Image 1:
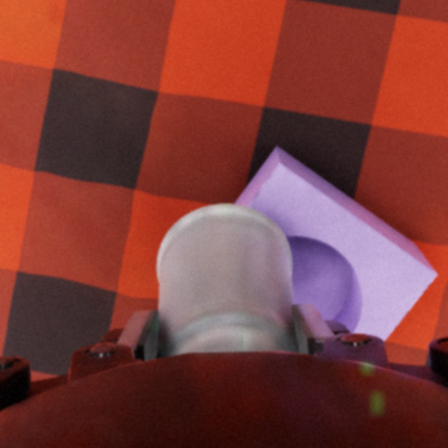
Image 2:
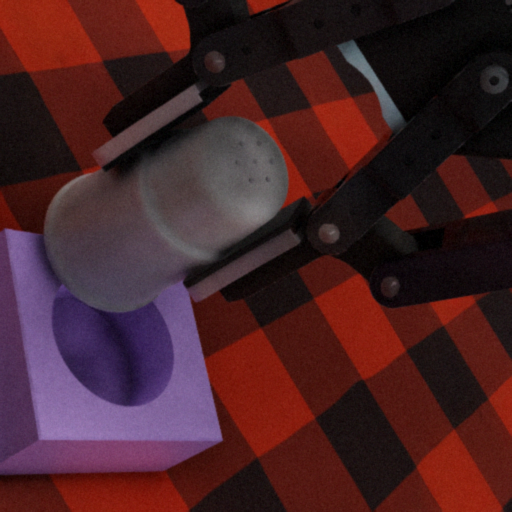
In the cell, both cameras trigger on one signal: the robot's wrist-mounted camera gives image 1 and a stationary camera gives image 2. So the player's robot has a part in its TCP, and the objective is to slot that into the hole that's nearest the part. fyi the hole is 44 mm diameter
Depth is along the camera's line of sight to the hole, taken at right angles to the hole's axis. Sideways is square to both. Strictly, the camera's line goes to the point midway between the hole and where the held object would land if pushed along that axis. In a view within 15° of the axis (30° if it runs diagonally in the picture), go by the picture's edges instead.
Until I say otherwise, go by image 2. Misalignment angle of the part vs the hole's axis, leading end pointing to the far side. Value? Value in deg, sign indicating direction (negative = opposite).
13
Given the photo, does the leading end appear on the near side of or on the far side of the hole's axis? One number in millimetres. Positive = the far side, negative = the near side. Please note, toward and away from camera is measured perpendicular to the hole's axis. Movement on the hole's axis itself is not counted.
13.9
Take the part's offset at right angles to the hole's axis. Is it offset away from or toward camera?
Away
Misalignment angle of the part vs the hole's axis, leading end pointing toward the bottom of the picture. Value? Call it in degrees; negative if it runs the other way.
-5
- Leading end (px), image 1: (224, 262)
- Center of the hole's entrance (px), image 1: (295, 300)
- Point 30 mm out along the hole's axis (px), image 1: (301, 347)
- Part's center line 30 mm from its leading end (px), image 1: (227, 326)
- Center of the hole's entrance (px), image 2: (115, 336)
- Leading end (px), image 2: (108, 243)
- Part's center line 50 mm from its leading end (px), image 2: (203, 190)
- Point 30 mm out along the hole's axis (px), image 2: (180, 293)
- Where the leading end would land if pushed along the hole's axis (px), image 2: (95, 252)
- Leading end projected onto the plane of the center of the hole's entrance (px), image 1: (225, 255)
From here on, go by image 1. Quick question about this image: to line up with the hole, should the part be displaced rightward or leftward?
It should be displaced rightward.
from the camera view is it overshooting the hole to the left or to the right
to the left
